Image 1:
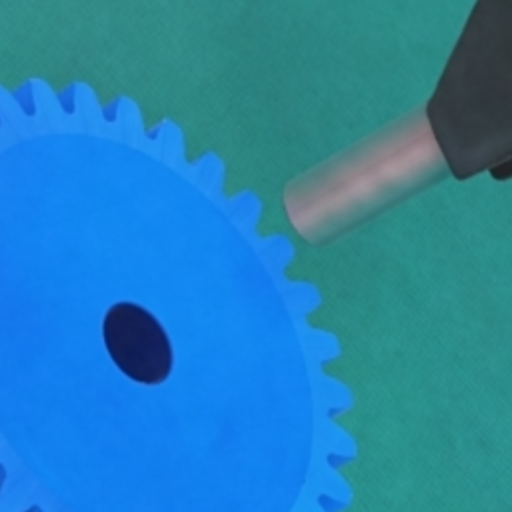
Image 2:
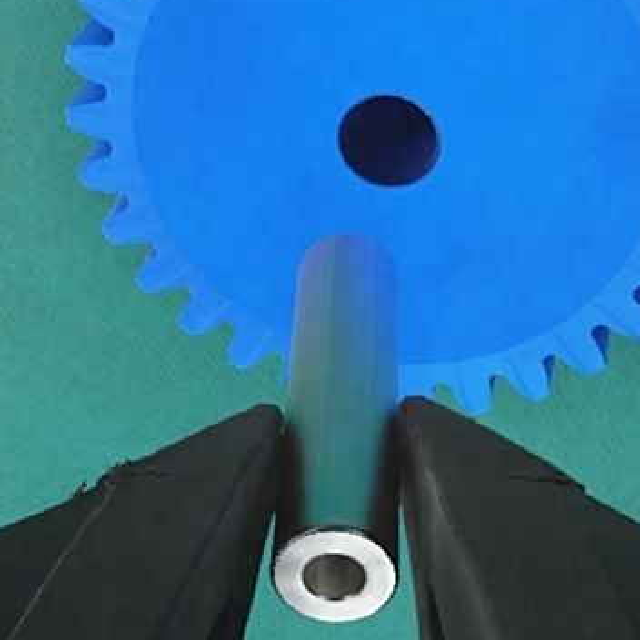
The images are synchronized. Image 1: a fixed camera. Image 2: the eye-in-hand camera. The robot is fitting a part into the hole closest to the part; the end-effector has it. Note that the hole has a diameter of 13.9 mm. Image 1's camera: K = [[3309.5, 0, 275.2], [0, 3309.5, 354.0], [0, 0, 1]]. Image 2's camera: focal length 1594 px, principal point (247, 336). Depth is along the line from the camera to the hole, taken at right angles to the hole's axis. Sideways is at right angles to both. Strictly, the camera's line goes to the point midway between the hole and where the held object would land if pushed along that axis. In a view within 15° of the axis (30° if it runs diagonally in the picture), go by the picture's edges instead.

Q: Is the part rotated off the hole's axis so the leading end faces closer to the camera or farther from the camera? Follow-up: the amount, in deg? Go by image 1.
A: Closer, 9 degrees
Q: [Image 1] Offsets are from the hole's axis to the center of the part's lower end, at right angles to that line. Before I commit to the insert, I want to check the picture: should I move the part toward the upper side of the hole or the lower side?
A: Move it toward the lower side in the picture.
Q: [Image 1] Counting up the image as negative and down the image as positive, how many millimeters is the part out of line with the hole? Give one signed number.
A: -2.7 mm
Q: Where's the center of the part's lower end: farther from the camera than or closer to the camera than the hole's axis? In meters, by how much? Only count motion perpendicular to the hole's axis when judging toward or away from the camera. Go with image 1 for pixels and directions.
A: Farther, 0.0023 m
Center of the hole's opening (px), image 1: (138, 343)
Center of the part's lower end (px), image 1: (306, 215)
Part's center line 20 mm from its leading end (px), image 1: (405, 158)
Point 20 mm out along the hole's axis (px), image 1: (217, 292)
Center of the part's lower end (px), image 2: (348, 274)
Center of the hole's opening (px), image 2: (388, 142)
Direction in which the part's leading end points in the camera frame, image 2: [0.08, -0.56, 0.82]
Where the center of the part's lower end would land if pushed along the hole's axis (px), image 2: (401, 123)
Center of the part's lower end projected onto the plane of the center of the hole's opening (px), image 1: (137, 324)
